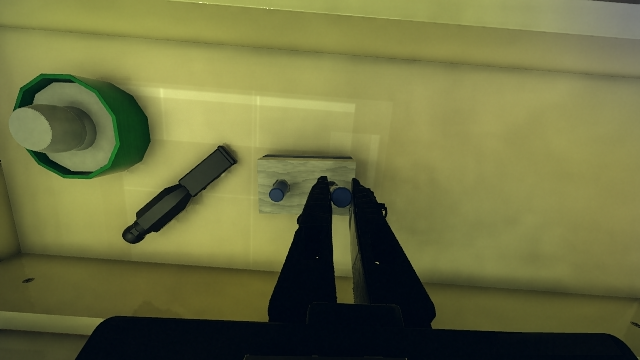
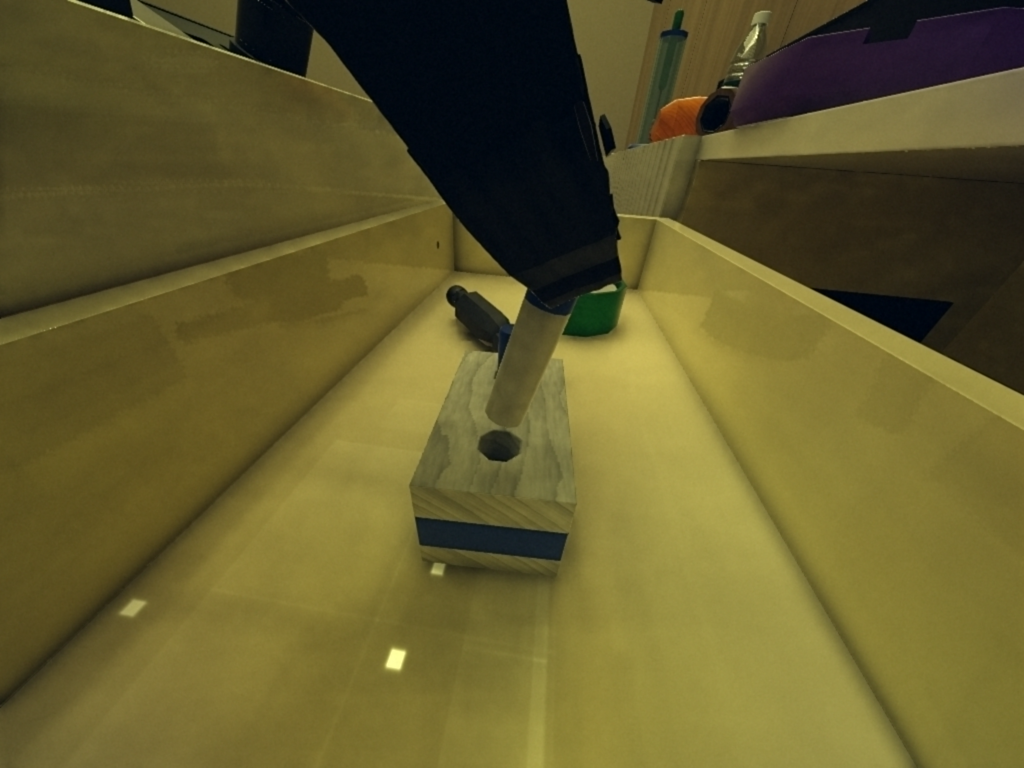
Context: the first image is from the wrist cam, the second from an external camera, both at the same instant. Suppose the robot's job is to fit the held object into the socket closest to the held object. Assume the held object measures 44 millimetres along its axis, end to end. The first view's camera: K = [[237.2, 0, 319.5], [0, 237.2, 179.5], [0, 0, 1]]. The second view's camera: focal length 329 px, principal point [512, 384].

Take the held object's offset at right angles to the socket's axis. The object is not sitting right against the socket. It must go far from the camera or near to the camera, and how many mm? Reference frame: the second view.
Far from the camera, by 3 mm.
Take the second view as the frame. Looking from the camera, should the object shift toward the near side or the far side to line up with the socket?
Far side
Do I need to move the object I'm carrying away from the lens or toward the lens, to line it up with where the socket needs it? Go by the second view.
I need to move it away from the lens.
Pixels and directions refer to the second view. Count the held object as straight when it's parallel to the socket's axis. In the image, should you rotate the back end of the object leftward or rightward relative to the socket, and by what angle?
Leftward, 14°
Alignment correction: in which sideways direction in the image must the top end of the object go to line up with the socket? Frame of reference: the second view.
Left
